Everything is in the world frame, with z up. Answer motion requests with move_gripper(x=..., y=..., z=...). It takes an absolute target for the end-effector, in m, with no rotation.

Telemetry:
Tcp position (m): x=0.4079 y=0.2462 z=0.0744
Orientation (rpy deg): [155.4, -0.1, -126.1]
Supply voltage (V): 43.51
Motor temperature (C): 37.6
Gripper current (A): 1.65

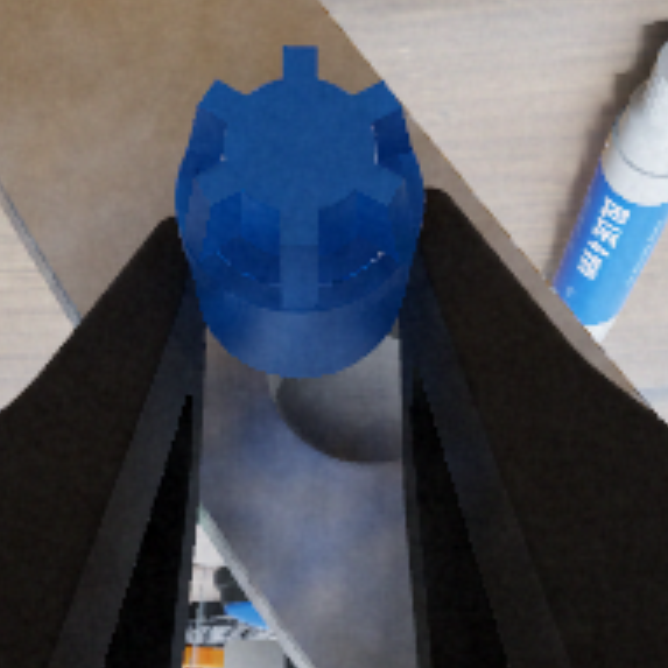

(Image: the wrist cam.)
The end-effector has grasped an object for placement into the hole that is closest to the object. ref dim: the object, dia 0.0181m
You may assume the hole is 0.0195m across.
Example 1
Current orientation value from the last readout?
[155.4, -0.1, -126.1]
